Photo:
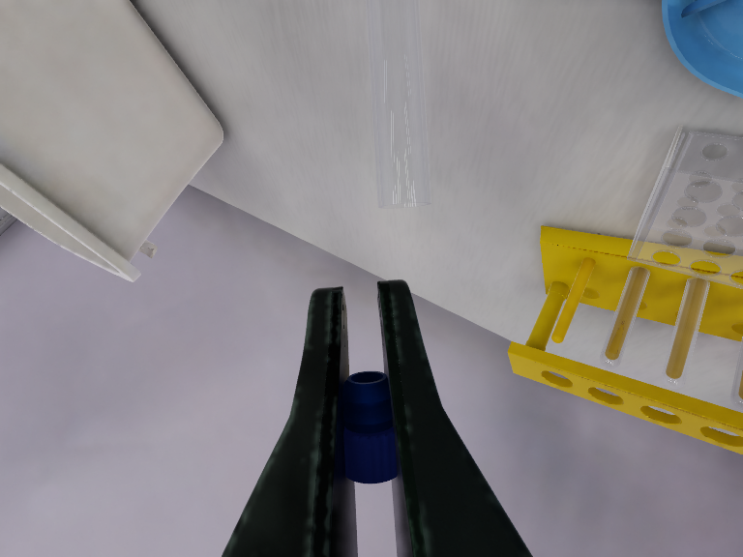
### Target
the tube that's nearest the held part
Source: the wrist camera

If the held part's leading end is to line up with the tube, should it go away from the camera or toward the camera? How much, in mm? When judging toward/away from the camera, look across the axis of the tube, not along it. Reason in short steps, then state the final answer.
Leading end at (367, 377), tube at (404, 205)
Gap along the axis ≈ 33.5 mm
Pushed straight in, it lands at (354, 200)
Its miss has a component of 8.6 px toward the camera
Scale that way ≈ 0.48 px/mm
Offset = 8.6 / 0.48 = 17.9 mm
=> Away, 17.9 mm
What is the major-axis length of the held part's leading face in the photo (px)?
53 px
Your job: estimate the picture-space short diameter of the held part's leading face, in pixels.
17 px
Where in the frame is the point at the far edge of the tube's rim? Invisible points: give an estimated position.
(403, 207)
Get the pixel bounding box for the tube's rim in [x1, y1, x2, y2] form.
[382, 202, 427, 207]
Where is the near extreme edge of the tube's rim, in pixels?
(405, 203)
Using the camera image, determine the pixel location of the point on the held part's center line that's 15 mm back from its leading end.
(372, 452)
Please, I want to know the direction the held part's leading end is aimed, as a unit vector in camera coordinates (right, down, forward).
[-0.07, -0.99, -0.09]
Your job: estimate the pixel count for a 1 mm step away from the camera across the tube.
0.5
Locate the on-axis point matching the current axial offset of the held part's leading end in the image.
(413, 350)
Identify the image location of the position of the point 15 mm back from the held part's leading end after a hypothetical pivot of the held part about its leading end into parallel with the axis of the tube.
(372, 452)
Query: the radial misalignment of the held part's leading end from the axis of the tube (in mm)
20.5 mm
